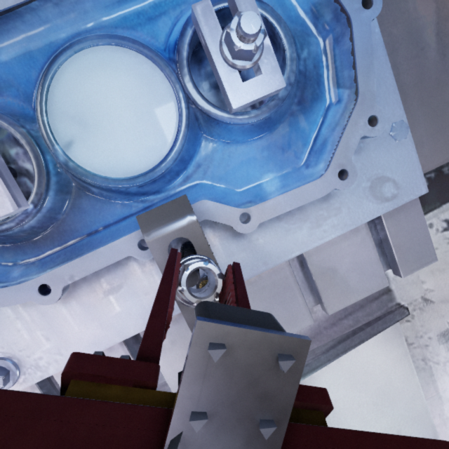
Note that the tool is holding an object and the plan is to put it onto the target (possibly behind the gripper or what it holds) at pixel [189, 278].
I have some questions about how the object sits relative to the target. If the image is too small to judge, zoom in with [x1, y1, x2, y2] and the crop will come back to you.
[140, 220, 240, 320]
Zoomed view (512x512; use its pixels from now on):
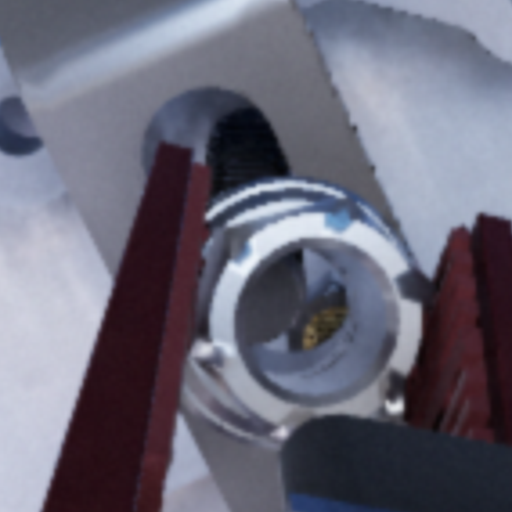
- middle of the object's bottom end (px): (286, 309)
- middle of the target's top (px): (250, 298)
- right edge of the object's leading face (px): (415, 299)
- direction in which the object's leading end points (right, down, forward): [-0.23, 0.14, 0.96]
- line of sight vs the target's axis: 18.8°
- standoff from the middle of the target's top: 10.9 mm
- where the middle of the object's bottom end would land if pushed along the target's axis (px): (283, 281)
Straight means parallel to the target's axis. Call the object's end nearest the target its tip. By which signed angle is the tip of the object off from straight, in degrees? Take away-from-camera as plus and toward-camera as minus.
+16.1°
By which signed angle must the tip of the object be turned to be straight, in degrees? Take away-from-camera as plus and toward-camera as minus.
-16.1°
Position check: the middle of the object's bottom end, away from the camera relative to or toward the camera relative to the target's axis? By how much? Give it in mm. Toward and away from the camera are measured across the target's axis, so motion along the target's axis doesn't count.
toward, 2.0 mm
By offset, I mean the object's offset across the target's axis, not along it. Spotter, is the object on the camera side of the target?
Yes
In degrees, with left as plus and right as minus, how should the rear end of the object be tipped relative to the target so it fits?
+6.7°
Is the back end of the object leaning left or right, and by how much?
Right, 6.7°
